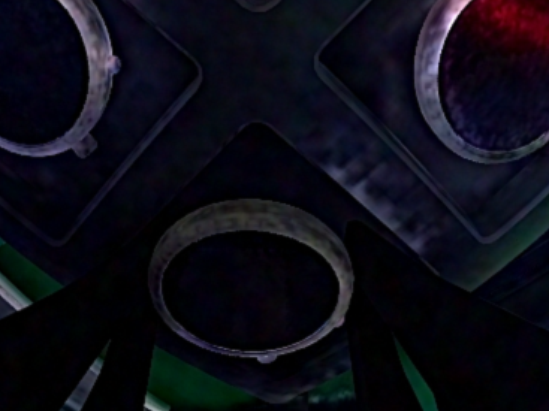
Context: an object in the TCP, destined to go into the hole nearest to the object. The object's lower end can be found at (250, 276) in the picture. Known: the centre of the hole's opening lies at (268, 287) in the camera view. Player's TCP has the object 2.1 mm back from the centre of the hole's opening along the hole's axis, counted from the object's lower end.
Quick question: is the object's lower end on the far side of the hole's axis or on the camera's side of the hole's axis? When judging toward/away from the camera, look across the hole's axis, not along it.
Camera's side
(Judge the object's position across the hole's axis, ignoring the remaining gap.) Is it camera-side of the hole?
Yes.
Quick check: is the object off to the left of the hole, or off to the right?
It's off to the left.
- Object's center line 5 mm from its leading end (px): (250, 291)
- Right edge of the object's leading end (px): (346, 276)
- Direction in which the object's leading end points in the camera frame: [0.04, -0.37, 0.93]
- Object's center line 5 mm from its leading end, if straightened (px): (249, 291)
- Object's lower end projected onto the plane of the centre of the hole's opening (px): (251, 270)
